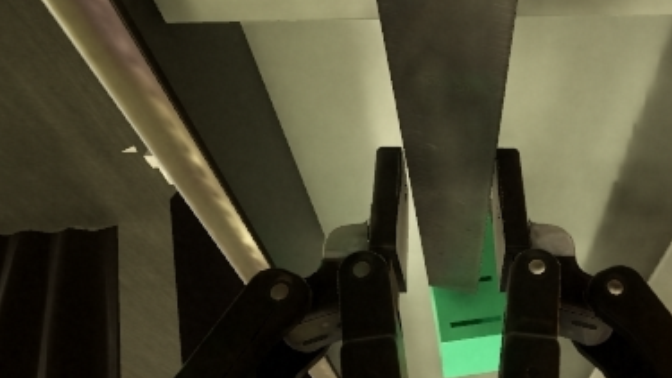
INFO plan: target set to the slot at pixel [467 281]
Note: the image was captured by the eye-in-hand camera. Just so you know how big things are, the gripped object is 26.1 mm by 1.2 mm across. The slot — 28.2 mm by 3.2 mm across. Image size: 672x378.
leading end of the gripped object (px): (453, 289)
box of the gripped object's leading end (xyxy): [428, 284, 477, 295]
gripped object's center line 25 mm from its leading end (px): (452, 274)
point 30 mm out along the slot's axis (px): (468, 247)
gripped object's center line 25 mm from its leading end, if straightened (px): (452, 261)
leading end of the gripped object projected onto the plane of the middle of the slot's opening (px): (453, 300)

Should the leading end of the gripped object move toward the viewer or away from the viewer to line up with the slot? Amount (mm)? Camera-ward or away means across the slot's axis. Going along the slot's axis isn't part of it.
away, 13.2 mm

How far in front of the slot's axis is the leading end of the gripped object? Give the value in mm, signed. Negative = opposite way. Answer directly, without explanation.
+13.2

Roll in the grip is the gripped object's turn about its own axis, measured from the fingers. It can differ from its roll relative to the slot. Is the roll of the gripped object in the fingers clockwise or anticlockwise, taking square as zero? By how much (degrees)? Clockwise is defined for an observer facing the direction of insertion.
clockwise, 12°

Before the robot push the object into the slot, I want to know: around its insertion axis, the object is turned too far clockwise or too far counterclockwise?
Too far clockwise

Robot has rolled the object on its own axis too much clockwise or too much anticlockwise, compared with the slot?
clockwise

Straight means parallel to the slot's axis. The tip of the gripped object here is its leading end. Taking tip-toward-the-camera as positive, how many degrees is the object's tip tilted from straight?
-16 degrees

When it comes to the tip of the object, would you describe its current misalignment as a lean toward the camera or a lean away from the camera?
Away
